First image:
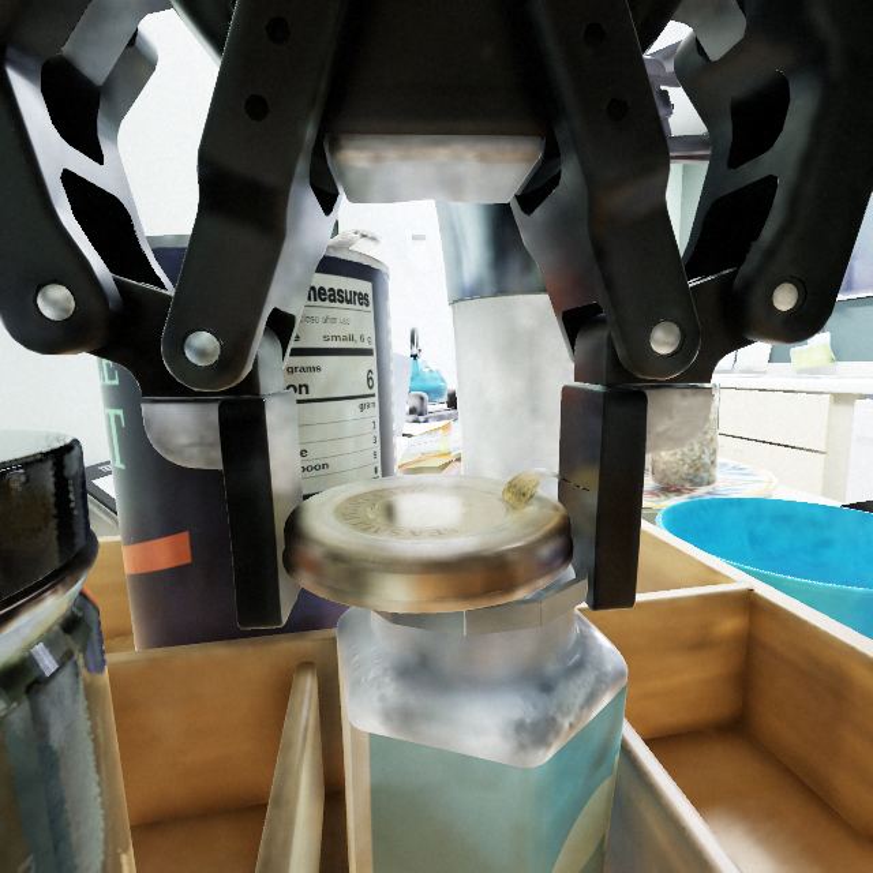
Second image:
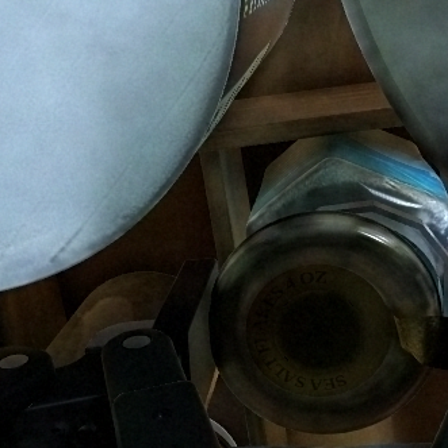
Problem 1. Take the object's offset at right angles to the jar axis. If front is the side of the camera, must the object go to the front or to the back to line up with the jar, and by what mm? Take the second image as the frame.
To the front, 2.8 mm.

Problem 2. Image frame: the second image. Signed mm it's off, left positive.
7.4 mm

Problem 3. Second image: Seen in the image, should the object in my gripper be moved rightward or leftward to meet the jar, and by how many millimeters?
Rightward, 7.4 mm

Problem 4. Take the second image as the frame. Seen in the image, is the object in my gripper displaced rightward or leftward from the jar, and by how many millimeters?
Leftward, 7.4 mm
